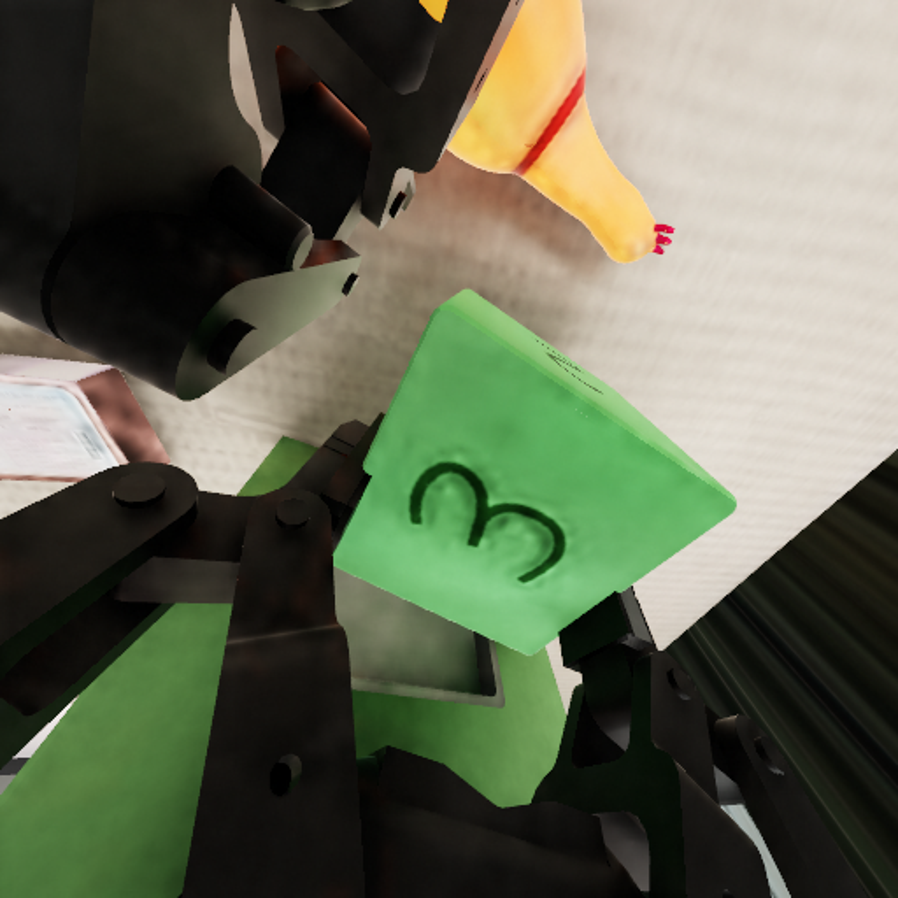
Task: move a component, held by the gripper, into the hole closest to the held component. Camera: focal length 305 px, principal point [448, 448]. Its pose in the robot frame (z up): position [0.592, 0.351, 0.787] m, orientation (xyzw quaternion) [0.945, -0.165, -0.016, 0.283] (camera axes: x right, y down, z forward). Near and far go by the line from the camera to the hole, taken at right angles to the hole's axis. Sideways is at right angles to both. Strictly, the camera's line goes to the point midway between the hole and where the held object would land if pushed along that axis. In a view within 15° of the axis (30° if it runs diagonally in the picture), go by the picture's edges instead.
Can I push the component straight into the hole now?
No. Swing the component's rear end 4.2° left, pivoting on its leading end. Twist it 9.8° counterclockwise, as seen from its rear end. Shift the component 5.7 mm closer to the camera. Then slide it straight in.

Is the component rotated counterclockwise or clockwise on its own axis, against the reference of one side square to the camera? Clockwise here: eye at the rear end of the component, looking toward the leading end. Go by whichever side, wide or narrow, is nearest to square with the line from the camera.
Counterclockwise

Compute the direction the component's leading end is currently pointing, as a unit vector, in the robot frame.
[-0.76, -0.65, -0.04]

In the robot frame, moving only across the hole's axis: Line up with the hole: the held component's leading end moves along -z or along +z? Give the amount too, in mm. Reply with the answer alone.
4.9 mm +z

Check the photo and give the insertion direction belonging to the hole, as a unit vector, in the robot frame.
[-0.72, -0.70, 0.00]

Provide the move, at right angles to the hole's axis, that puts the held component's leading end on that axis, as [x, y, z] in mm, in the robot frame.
[-2.0, 2.1, 4.9]
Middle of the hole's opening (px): [406, 583]
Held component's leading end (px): [445, 529]
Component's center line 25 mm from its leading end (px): [481, 486]
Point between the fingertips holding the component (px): [482, 492]
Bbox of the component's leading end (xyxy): [318, 442, 529, 659]
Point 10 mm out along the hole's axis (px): [416, 568]
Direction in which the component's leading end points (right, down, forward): [-0.51, 0.72, 0.47]
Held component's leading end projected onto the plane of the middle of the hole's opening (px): [413, 574]
